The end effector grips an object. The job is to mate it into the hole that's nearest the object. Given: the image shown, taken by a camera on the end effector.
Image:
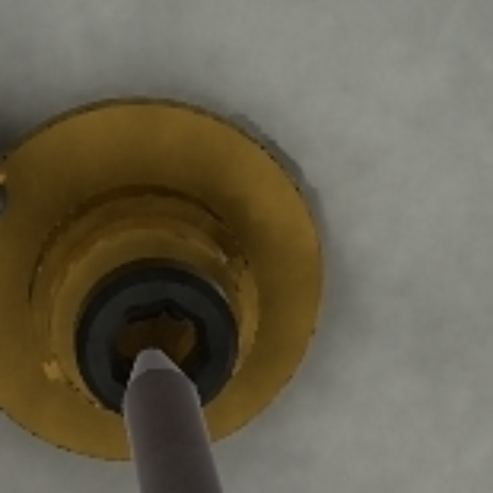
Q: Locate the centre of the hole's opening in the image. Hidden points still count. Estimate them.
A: (157, 349)
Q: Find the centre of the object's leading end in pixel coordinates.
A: (151, 362)
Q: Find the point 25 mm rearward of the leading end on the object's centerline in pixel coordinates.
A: (173, 461)
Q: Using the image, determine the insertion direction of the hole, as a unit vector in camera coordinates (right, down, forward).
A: [-0.09, -0.40, 0.91]
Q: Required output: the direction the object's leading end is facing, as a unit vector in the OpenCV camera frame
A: [-0.09, -0.43, 0.90]
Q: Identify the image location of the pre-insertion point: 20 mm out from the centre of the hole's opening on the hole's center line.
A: (176, 417)
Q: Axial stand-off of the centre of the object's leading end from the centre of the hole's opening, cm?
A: 0.65 cm
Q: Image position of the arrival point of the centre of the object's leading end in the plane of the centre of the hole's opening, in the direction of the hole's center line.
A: (146, 342)
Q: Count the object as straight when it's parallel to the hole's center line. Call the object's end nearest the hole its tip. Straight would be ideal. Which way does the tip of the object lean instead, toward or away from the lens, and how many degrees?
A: Toward the lens, 2°
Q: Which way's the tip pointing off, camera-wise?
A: Toward the camera.
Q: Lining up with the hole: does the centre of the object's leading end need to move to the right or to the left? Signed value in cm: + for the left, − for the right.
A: -0.10
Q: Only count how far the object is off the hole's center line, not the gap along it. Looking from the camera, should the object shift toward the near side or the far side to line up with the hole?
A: Far side
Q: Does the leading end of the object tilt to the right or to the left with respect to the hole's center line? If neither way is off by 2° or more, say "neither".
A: neither
